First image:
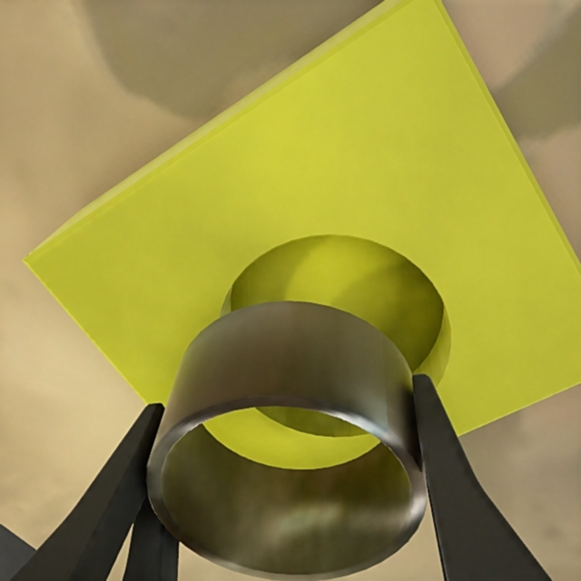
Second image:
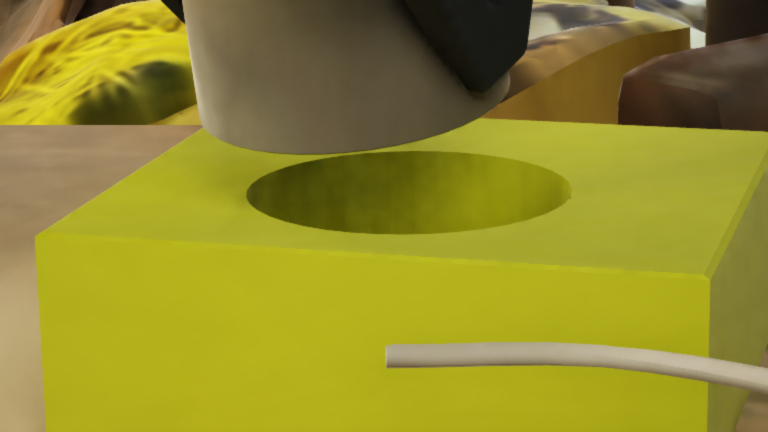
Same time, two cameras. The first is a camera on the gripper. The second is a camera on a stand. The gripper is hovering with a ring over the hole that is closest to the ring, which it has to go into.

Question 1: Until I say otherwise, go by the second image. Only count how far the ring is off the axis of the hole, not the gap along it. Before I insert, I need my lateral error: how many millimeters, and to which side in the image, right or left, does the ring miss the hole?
9 mm, left

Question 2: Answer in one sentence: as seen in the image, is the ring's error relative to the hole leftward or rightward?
Its error is leftward.

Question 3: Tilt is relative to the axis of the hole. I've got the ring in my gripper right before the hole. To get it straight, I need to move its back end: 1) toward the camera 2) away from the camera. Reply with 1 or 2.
2

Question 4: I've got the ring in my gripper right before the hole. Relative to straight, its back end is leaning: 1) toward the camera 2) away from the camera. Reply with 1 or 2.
1

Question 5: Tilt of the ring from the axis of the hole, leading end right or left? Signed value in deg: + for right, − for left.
5

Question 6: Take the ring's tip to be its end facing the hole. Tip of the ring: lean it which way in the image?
Left

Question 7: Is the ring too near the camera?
No

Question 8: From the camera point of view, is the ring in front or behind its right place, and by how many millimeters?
Behind, 3 mm
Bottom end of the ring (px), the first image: (294, 397)
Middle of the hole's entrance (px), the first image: (332, 343)
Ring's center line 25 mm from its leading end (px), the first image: (286, 482)
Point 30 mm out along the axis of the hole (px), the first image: (326, 415)
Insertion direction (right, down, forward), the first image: [0.10, -0.43, 0.90]
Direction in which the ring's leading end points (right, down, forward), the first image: [0.07, -0.56, 0.83]
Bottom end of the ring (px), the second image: (354, 99)
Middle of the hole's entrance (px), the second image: (408, 189)
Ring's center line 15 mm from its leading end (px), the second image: (345, 19)
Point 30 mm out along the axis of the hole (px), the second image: (406, 24)
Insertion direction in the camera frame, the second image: [0.02, 0.96, 0.27]
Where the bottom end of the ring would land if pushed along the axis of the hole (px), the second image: (356, 187)
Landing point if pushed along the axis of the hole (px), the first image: (300, 360)

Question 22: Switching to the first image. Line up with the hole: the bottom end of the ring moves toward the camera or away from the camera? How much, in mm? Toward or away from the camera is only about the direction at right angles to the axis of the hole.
Toward, 6 mm

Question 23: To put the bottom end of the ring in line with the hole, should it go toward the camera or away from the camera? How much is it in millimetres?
Toward, 6 mm
